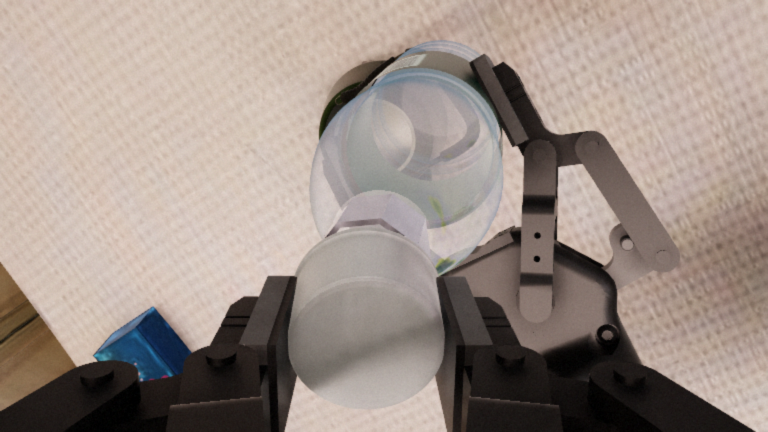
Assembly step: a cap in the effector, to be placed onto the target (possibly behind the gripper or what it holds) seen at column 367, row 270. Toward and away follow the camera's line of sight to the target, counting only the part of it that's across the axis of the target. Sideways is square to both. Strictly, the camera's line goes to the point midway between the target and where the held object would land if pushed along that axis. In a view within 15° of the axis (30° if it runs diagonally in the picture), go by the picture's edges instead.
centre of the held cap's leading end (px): x=366, y=293
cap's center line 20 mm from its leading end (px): x=366, y=344
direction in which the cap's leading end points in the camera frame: [-0.02, -0.41, 0.91]
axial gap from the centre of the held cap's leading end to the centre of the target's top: 0.005 m
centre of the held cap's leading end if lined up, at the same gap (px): x=363, y=279
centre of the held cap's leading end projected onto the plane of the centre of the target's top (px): x=370, y=284

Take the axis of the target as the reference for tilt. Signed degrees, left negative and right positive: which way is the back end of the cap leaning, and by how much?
+11°

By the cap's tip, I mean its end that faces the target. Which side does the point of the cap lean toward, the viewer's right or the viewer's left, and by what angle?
The viewer's left, 11°

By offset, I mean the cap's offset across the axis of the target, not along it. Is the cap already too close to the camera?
No

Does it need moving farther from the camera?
No.

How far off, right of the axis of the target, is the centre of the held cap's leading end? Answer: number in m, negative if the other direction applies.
0.002
